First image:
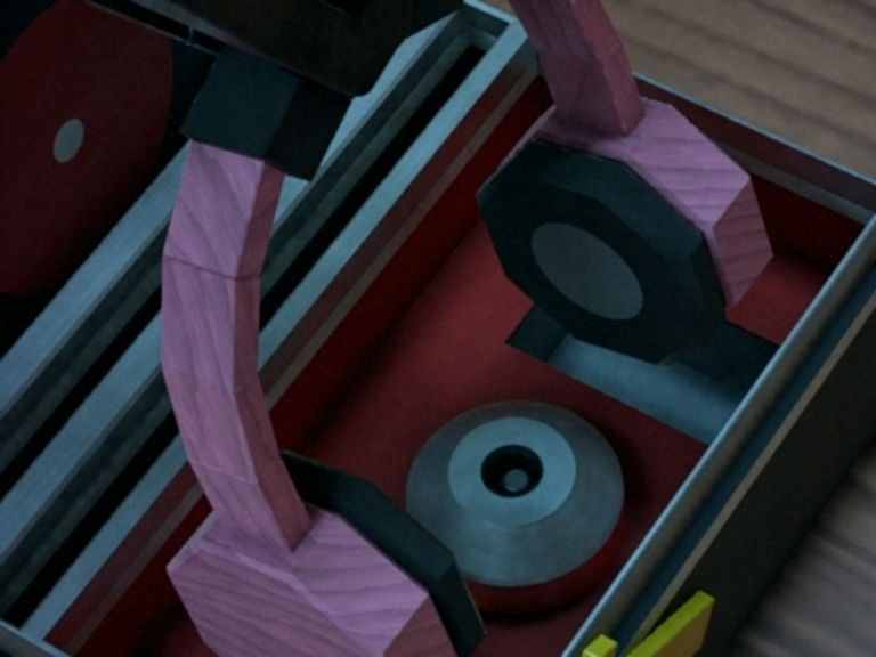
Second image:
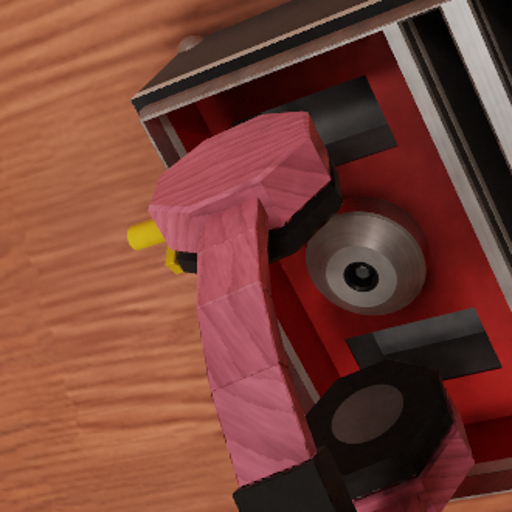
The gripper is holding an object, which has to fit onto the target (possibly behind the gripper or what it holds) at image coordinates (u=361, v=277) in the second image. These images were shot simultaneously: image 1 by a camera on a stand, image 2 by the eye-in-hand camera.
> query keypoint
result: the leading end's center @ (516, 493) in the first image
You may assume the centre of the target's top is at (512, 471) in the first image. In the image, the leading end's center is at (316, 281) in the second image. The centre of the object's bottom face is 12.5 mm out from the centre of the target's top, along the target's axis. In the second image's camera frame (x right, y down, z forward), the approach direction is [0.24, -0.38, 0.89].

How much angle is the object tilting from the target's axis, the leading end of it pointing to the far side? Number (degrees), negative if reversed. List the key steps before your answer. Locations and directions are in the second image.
Leading end at (316, 281)
50 mm back along its center line: (323, 389)
If it were straight, that would be at (271, 400)
The difference has a component of 22.9 px to the near side
At about 3.14 px/mm, that's 22.9 / 3.14 = 7.3 mm
Its tail end leans asin(7.3 / 50) = 8° that way, so its leading end points to the far side
=> 8
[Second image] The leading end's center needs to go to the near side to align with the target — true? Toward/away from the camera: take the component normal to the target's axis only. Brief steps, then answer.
The second image: leading end at (316, 281), target at (361, 277)
The first image: leading end at (516, 493), target at (512, 471)
Let g be the gap along the axis, d the offset away from the second image's camera, and s the offset to the right in the second image
s ≈ -12.2 mm
In the second image it looks 5.3 mm out along the axis: 0.59 g + 0.81 d + 0.03 s = 5.3
In the first image it looks 0.2 mm across the axis (right is positive): 0.98 d - 0.18 s = 0.2
Solving: g = 12.4 mm, d = -2.0 mm
=> No
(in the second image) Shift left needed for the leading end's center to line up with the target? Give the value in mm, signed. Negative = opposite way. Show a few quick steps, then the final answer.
Leading end at (316, 281), target at (361, 277)
Gap along the axis ≈ 12.5 mm
Pushed straight on, it lands at (324, 258)
Its miss has a component of 40.2 px left
Scale that way ≈ 3.29 px/mm
Offset = 40.2 / 3.29 = 12.2 mm
=> -12.2
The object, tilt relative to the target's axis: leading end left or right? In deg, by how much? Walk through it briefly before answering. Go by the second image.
Leading end at (316, 281)
50 mm back along its center line: (323, 389)
If it were straight, that would be at (271, 400)
The difference has a component of 45.8 px right
At about 4.17 px/mm, that's 45.8 / 4.17 = 11.0 mm
Its tail end leans asin(11.0 / 50) = 13° that way, so its leading end points left
=> Left, 13 deg
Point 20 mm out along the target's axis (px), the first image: (504, 407)
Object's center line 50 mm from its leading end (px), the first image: (431, 287)
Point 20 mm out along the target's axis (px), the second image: (348, 317)
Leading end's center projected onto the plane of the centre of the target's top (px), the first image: (520, 531)
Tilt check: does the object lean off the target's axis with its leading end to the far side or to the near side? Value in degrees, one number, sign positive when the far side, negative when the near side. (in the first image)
-11
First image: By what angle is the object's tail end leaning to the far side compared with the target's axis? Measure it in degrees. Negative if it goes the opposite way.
11
